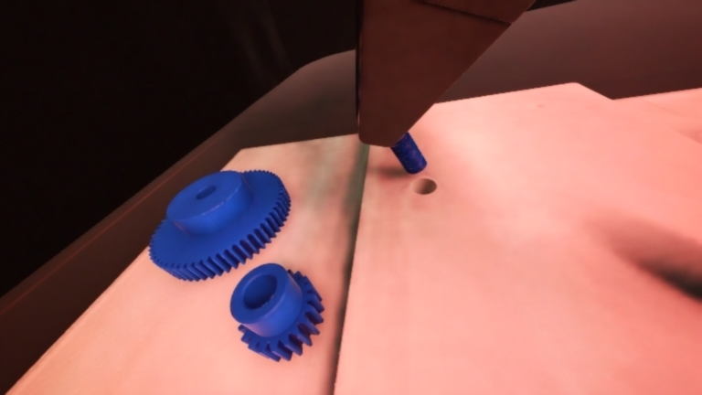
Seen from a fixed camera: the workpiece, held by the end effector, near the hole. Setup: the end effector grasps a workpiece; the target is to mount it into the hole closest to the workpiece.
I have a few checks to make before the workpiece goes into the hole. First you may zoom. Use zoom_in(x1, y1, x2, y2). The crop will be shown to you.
zoom_in(370, 120, 470, 220)
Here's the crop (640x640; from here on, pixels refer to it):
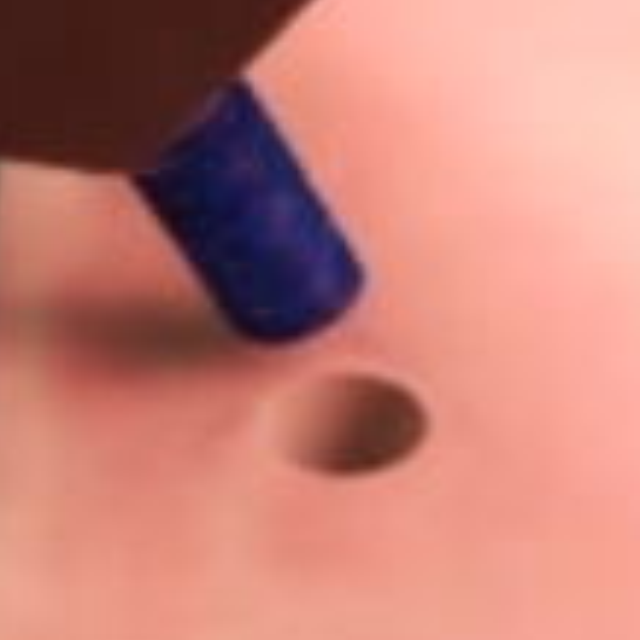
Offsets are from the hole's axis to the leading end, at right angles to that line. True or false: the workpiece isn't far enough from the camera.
False
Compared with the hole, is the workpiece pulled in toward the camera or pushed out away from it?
Pushed out
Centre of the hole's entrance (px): [341, 420]
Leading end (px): [298, 300]
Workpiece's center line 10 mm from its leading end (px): [219, 180]
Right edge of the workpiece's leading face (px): [365, 275]
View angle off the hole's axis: 50°
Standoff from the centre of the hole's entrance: 3.6 mm
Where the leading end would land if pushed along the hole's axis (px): [298, 347]
